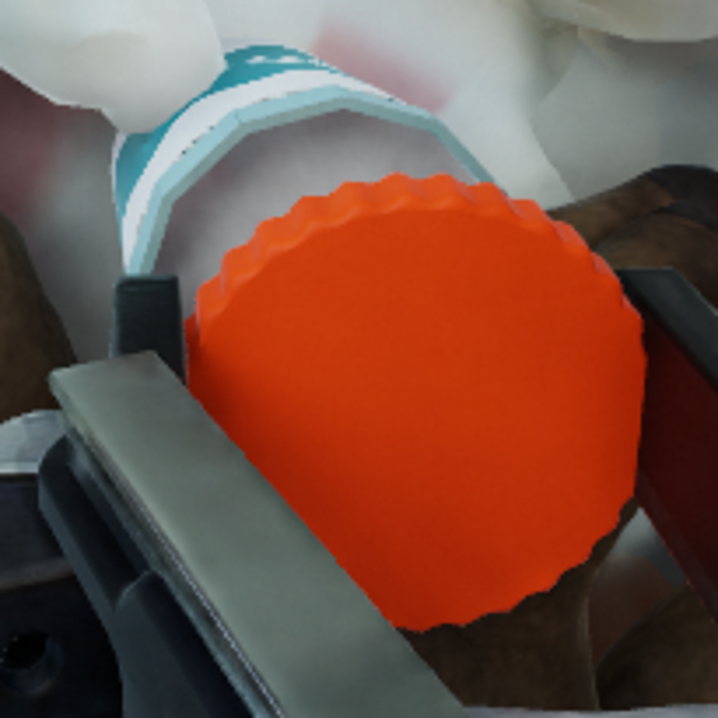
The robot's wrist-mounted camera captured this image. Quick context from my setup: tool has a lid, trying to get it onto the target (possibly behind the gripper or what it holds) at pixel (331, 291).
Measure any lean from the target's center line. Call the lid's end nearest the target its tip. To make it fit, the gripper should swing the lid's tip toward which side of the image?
Left

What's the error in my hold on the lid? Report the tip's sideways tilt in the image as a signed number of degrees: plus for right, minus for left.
7°

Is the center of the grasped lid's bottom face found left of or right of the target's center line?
right

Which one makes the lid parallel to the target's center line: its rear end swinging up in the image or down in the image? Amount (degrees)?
up, 3°

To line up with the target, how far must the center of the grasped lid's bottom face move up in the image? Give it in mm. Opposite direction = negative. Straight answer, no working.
8.3

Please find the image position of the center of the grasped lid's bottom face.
x=401, y=390

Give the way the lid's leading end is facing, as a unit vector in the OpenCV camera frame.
[-0.01, -0.28, 0.96]

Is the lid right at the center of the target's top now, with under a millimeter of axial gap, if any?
no

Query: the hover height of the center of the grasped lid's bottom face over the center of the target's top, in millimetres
9.1 mm
